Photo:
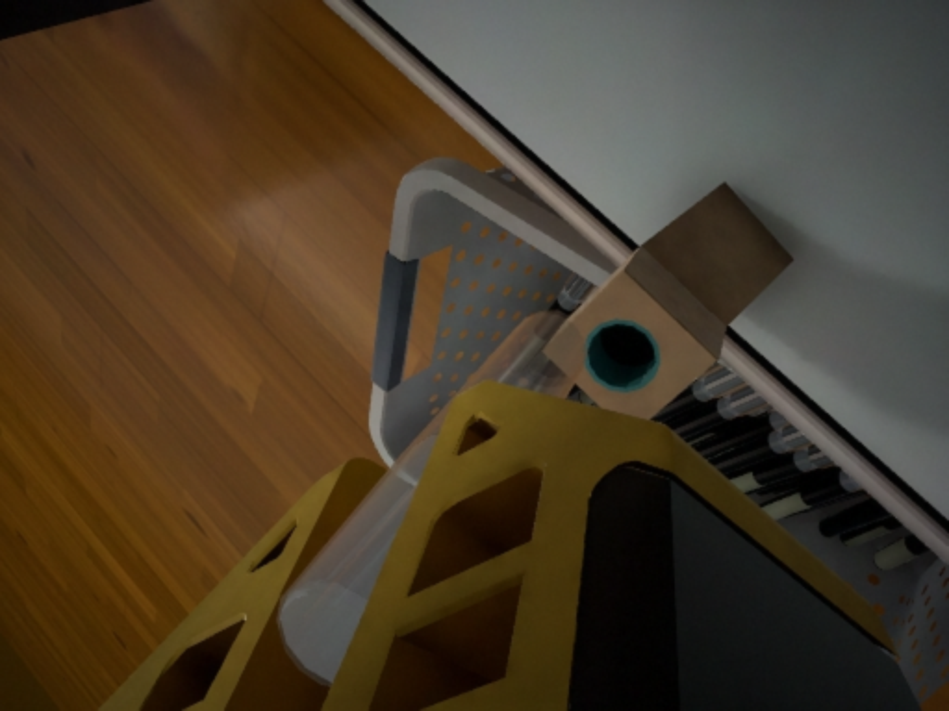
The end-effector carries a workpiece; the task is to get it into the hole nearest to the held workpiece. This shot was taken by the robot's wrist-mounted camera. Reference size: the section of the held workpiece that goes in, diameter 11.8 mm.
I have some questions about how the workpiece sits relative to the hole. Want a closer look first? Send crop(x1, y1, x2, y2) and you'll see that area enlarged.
crop(460, 90, 800, 430)
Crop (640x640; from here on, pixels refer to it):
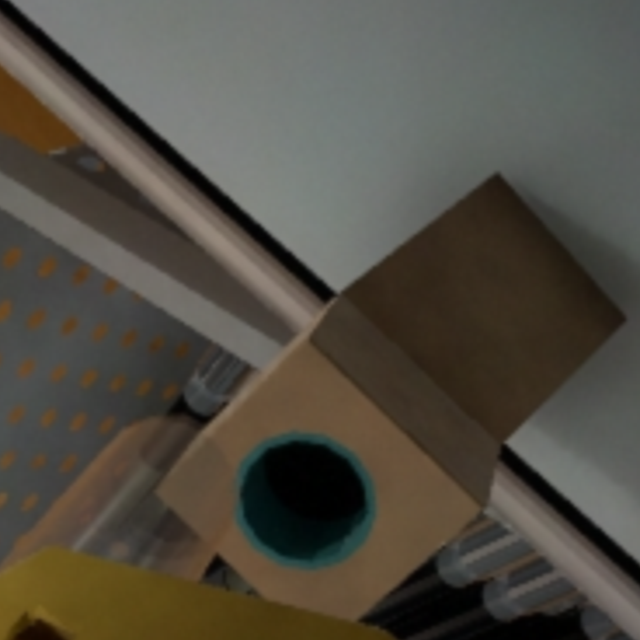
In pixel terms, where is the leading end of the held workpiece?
(174, 478)
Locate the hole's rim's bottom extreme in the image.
(299, 561)
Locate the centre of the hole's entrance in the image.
(303, 501)
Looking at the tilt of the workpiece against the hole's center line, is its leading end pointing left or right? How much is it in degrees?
0°
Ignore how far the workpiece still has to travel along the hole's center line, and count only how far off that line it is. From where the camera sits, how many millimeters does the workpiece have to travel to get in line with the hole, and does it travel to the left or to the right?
6 mm, to the right
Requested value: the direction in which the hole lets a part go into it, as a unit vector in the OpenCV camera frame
[0.32, -0.33, 0.89]
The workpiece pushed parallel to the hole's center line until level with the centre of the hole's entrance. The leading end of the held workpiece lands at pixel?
(253, 374)
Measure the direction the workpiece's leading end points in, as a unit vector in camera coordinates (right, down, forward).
[0.32, -0.33, 0.89]
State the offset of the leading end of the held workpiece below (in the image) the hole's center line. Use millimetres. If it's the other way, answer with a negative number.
-12
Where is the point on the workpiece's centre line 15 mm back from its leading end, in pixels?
(125, 544)
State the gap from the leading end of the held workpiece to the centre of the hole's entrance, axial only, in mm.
32 mm
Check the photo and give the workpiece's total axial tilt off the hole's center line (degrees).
0°
